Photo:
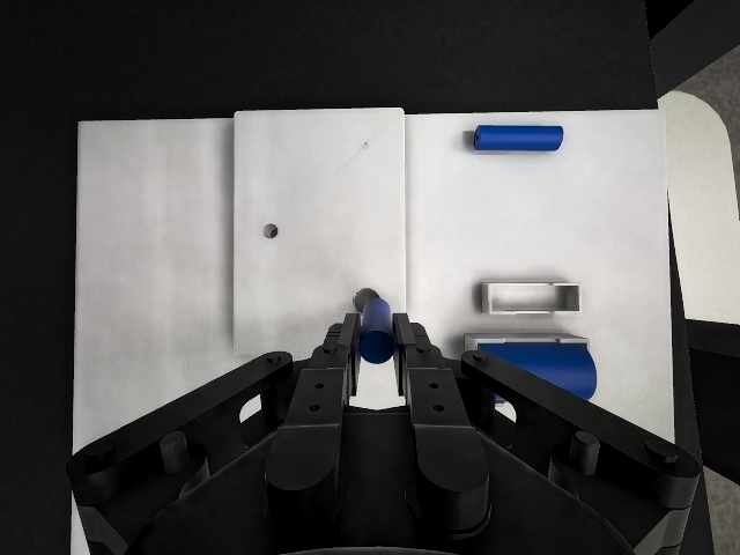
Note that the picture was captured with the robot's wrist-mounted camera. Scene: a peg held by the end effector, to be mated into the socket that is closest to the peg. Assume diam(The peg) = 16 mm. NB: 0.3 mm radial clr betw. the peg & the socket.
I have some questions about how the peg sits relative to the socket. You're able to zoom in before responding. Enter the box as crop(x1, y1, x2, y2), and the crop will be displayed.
crop(320, 240, 440, 360)
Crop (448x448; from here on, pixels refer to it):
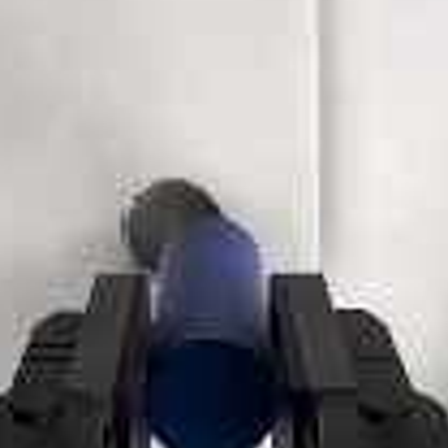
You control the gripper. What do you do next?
Swing the peg's rear end 15° up in the image, pivoting on its leading end. Move the peg 7 mm left and 5 mm up in the image. Then push it straight in.
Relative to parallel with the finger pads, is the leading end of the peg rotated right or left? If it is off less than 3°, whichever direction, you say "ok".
ok
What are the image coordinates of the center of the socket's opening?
(171, 232)
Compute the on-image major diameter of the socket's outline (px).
105 px
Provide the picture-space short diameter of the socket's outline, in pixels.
103 px
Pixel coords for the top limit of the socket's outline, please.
(171, 179)
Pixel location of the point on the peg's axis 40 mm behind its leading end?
(210, 372)
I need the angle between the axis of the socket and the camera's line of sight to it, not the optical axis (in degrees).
4°
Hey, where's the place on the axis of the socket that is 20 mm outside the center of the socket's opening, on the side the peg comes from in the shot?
(166, 239)
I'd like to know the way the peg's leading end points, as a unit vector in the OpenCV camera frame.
[0.03, -0.23, 0.97]
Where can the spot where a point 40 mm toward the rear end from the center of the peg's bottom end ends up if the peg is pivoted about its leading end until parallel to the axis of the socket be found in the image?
(209, 291)
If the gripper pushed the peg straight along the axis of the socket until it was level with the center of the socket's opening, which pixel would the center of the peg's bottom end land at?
(212, 263)
